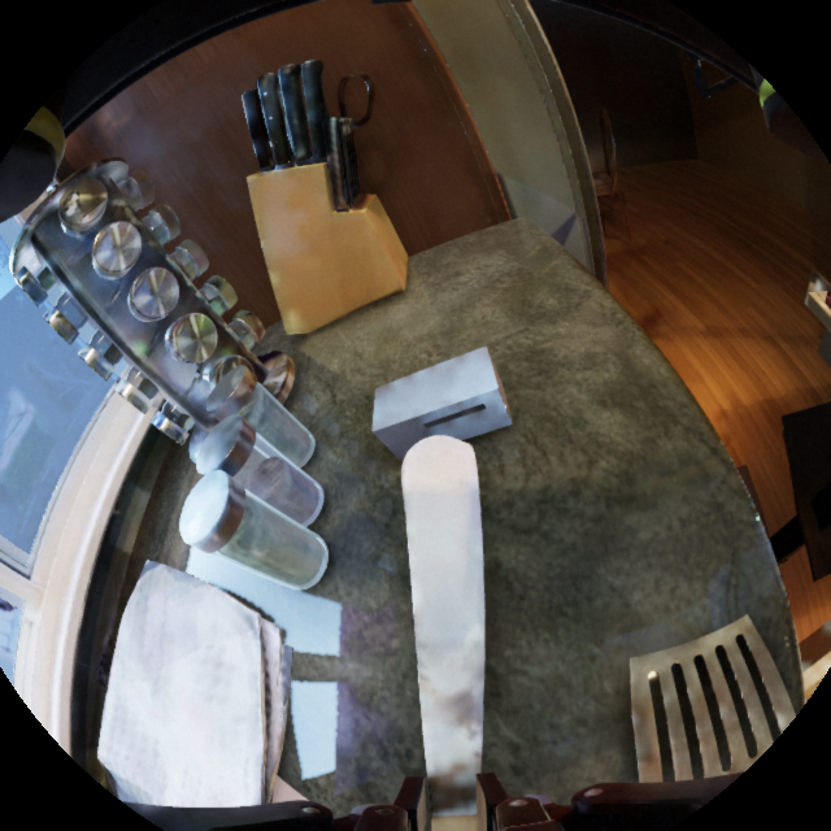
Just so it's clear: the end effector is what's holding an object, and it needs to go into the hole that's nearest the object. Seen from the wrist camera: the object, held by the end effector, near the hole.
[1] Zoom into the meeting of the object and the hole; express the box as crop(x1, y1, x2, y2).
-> crop(260, 340, 610, 690)
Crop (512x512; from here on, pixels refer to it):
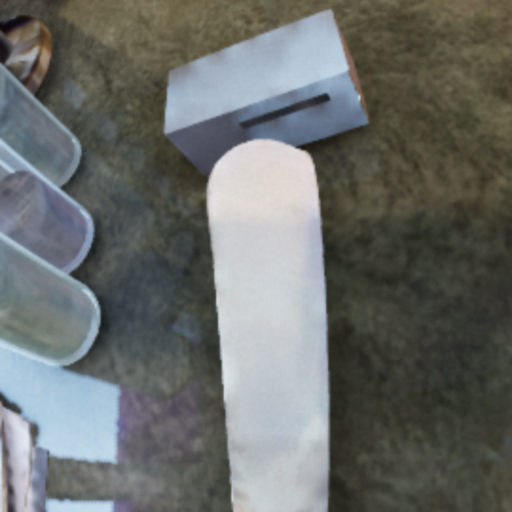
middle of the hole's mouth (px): (283, 111)
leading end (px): (259, 141)
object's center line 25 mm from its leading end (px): (263, 198)
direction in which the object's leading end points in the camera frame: [-0.02, -0.73, 0.68]
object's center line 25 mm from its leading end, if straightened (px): (263, 198)
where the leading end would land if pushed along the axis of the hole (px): (256, 104)
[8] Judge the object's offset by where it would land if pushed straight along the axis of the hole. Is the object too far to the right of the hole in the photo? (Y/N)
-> N
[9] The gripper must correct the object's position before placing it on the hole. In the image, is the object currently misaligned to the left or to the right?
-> To the left
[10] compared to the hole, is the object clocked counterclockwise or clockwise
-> clockwise
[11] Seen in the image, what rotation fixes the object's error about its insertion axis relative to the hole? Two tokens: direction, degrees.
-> anticlockwise 21
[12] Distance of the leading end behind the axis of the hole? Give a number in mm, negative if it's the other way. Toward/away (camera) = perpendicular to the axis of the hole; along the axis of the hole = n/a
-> -6.1
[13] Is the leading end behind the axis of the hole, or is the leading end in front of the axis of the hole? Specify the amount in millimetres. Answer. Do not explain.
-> 6.1 mm in front
